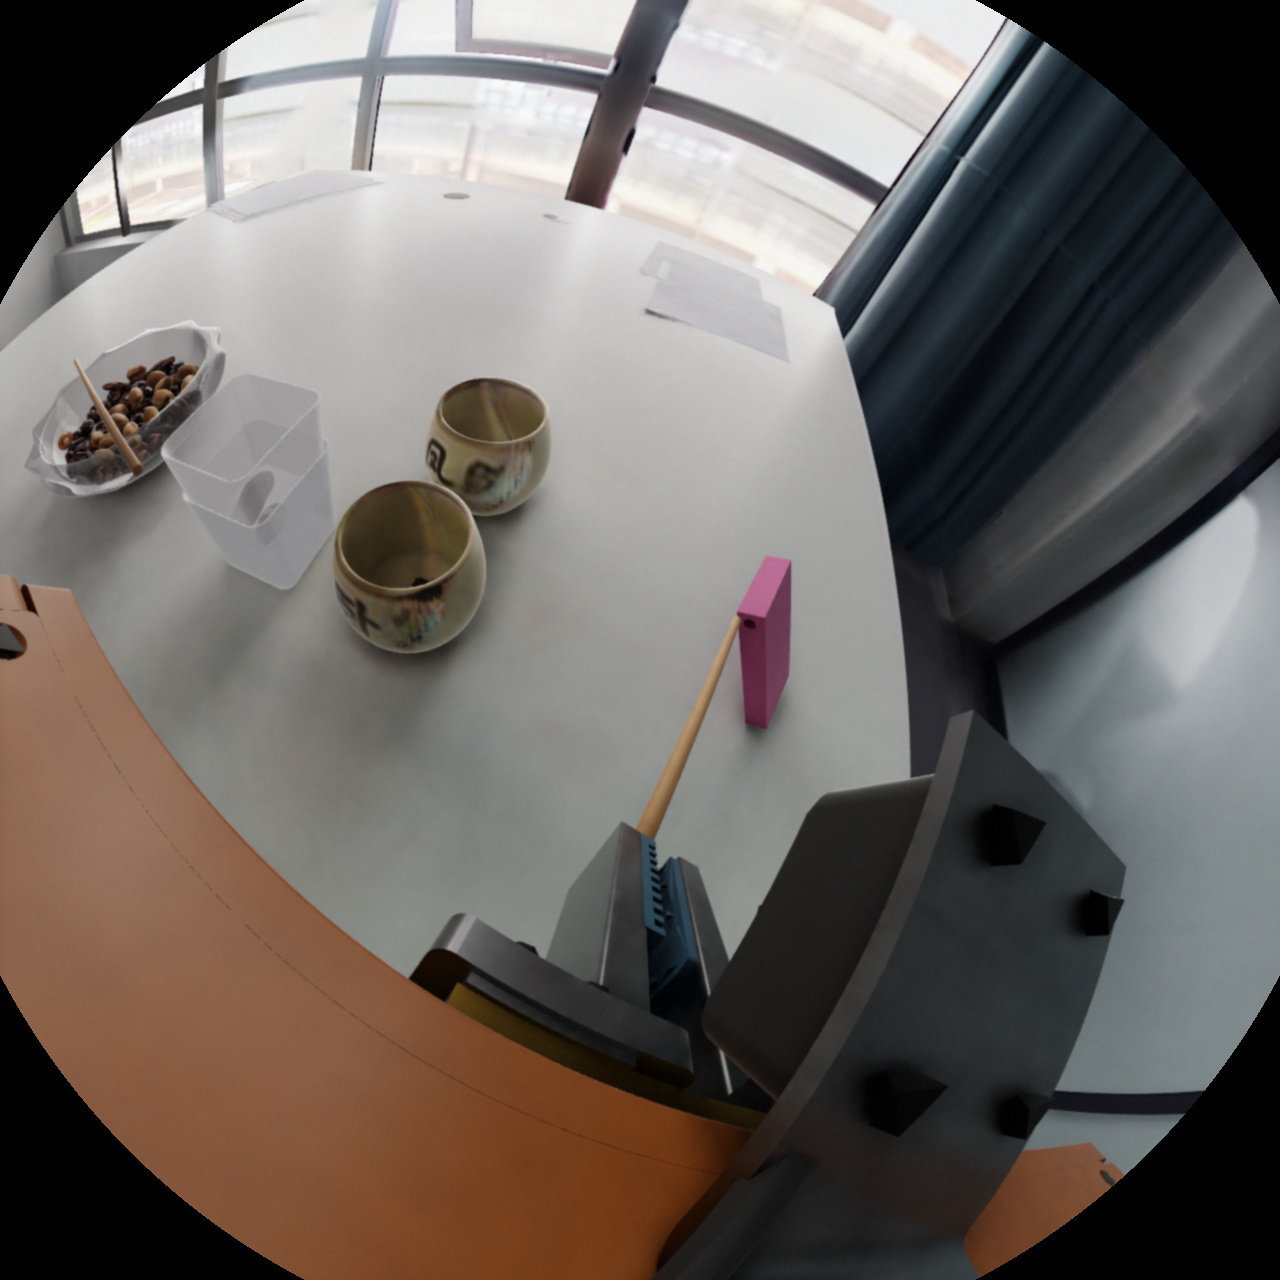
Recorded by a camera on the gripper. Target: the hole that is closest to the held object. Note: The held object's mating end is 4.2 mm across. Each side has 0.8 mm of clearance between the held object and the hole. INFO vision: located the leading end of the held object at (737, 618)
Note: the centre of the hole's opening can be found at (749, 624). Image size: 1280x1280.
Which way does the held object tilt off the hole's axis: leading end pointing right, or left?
left
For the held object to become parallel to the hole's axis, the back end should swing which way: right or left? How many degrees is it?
3 deg left
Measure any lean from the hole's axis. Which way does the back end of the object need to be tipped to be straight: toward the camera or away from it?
The back end needs to be tipped away from the camera.
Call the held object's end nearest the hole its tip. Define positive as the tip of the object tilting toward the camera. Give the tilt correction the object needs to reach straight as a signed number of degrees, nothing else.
16
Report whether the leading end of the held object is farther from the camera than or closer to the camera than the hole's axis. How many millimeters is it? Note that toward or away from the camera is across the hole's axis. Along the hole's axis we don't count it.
5 mm closer
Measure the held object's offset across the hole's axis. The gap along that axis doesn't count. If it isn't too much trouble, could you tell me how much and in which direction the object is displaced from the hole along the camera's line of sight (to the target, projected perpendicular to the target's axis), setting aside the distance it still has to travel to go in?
5 mm toward the camera
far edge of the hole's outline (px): (747, 627)
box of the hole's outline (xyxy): [743, 619, 755, 629]
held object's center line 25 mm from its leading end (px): (724, 650)
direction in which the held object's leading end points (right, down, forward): [0.36, -0.54, 0.76]
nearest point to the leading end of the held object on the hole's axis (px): (746, 631)
